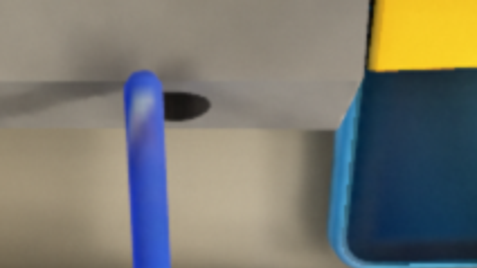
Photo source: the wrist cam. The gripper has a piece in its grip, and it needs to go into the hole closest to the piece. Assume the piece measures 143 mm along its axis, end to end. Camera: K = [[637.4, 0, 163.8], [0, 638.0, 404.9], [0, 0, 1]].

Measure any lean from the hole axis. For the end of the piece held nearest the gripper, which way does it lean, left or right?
right
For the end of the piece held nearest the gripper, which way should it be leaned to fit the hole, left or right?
left
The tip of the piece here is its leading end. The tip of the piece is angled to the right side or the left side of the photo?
It is angled to the left side.
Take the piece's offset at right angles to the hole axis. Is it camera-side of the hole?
Yes.
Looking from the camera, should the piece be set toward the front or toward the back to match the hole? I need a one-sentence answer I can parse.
It should be set toward the back.
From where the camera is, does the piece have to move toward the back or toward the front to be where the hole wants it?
back
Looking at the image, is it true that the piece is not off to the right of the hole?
Yes
